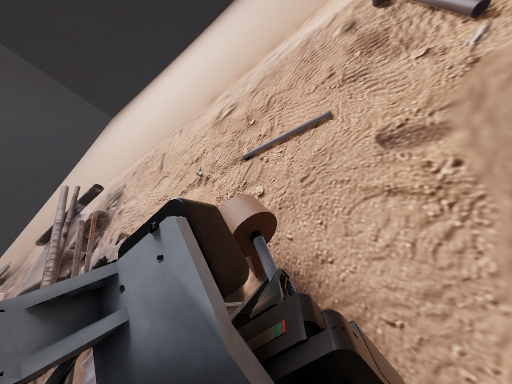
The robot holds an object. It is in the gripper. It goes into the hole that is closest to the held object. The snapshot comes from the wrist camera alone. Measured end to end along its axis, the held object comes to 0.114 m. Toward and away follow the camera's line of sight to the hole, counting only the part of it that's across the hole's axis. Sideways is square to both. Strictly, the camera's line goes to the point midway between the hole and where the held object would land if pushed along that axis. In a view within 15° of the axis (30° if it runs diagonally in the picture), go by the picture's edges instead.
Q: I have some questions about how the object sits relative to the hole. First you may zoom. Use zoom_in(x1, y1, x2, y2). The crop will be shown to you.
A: zoom_in(210, 200, 310, 300)
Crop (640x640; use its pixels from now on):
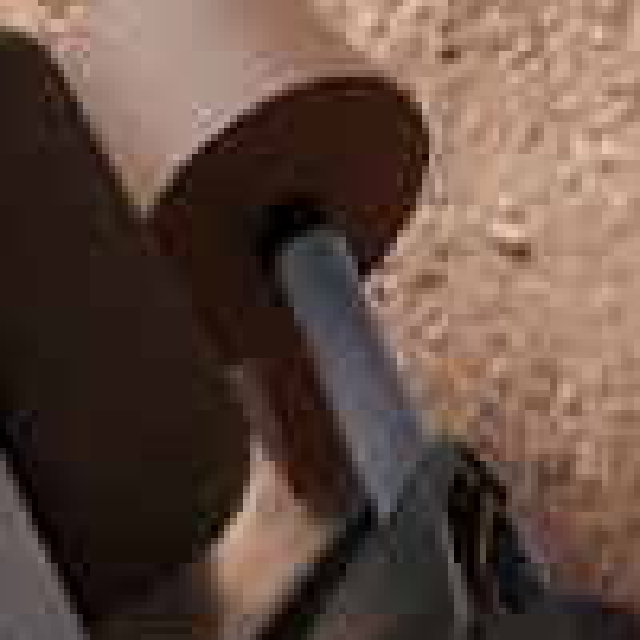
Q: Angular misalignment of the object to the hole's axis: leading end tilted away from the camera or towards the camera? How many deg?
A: towards, 2.7°
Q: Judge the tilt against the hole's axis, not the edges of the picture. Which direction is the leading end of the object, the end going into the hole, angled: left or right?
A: right
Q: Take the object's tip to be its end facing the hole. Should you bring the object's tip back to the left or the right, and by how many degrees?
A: The left, 14.9°
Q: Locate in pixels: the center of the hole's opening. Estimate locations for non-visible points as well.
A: x=289, y=229
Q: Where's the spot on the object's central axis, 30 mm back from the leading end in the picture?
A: x=378, y=415
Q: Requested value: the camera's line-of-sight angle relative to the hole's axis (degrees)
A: 55.6°
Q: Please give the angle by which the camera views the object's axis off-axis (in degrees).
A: 61.0°
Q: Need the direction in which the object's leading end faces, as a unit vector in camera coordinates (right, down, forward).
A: [-0.35, -0.64, 0.69]
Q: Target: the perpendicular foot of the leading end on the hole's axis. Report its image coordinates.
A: x=309, y=253
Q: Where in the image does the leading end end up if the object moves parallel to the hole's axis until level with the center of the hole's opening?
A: x=289, y=229
